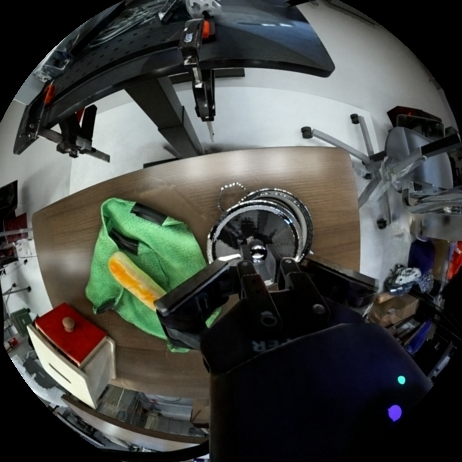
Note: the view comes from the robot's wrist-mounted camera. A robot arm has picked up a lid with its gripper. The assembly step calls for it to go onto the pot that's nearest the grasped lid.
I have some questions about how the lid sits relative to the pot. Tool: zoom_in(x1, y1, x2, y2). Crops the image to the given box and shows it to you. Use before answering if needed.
zoom_in(140, 120, 340, 320)
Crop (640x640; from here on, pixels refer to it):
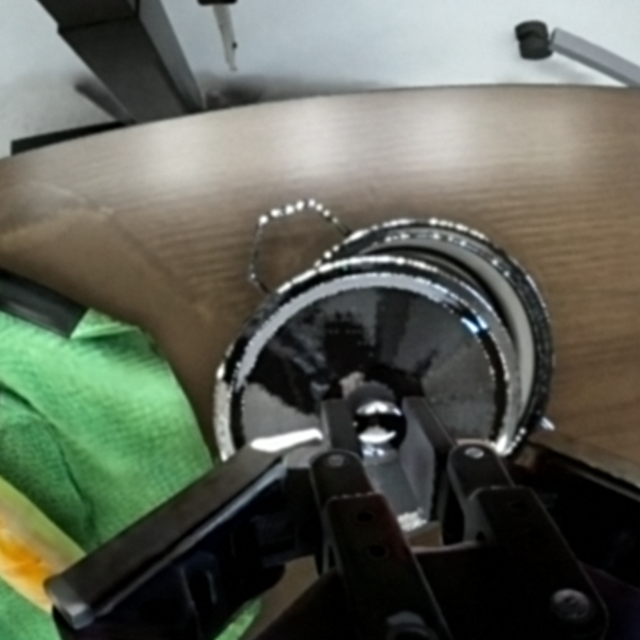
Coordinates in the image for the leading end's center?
[372, 414]
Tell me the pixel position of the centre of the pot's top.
[423, 369]
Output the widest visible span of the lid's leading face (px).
309 px
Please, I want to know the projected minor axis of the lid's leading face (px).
281 px
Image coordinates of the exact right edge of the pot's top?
[556, 368]
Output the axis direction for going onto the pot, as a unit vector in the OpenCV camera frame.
[-0.02, -0.10, 0.99]
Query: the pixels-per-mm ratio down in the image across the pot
3.0
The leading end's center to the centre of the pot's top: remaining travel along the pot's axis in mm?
13 mm
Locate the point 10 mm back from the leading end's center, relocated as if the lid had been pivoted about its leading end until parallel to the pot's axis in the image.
[377, 421]
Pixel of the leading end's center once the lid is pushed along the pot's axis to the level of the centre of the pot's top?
[366, 406]
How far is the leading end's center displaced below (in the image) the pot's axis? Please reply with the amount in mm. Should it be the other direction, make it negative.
12
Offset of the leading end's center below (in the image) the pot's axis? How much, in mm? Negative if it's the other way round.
12
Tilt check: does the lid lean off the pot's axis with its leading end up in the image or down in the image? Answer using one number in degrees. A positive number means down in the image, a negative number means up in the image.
-12
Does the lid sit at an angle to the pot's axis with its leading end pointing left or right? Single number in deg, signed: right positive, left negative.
0
